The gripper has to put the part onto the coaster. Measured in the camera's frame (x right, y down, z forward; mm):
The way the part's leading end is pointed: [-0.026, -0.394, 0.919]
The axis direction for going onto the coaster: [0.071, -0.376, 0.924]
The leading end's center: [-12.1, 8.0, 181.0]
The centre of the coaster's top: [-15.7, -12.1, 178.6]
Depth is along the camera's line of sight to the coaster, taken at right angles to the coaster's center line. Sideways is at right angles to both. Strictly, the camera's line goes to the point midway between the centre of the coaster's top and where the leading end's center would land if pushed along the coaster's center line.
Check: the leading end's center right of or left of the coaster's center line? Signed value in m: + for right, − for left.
0.0108

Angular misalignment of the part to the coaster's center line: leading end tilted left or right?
Left

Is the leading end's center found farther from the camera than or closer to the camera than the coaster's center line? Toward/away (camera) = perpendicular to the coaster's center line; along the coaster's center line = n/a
Farther
